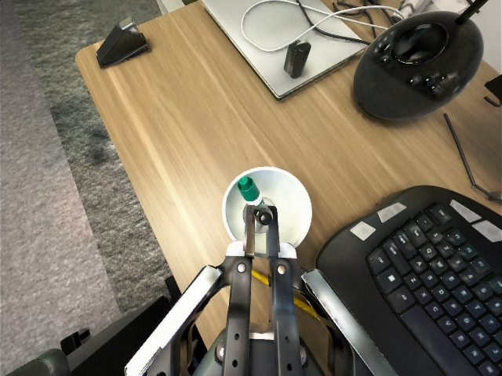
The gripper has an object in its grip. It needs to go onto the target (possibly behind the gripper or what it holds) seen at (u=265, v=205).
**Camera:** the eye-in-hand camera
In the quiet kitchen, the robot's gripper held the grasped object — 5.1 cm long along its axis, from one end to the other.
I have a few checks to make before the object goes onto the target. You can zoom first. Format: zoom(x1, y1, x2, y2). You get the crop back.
zoom(210, 160, 310, 260)
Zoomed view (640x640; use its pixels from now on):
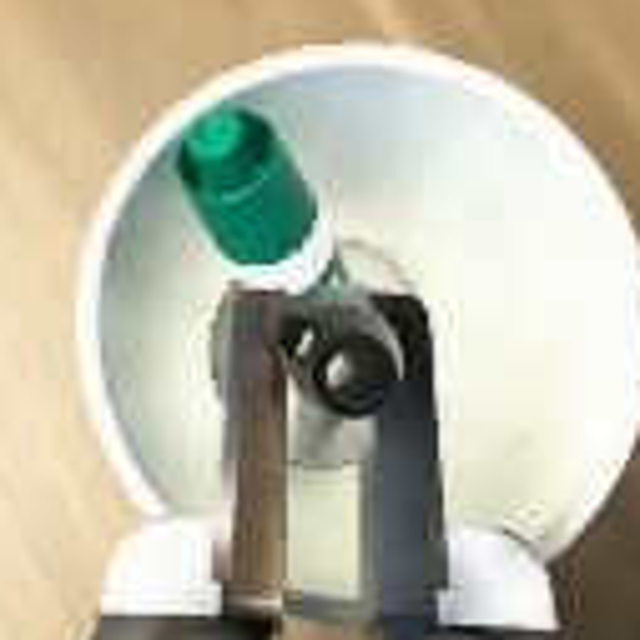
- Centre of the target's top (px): [358, 292]
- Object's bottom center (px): [324, 332]
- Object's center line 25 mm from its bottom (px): [335, 348]
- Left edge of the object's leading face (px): [278, 332]
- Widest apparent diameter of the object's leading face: 94 px
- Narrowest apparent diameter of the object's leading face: 92 px
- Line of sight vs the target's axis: 8°
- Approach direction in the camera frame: [0.00, 0.22, 0.98]
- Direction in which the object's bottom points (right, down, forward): [0.02, 0.08, 1.00]
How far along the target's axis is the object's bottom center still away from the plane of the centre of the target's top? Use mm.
Unclear when looking along the axis: about 10 to 27 mm. A side view would help.
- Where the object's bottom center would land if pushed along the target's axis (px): [315, 342]
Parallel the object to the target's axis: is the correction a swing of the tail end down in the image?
No
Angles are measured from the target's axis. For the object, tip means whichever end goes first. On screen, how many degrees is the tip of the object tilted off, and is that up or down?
8°, up
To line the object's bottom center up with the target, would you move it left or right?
Right
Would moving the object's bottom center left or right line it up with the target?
Right
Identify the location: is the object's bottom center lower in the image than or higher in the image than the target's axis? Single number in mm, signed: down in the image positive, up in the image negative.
8
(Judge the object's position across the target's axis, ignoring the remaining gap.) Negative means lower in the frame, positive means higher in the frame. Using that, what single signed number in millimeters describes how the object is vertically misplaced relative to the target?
-8 mm
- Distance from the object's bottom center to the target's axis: 10 mm
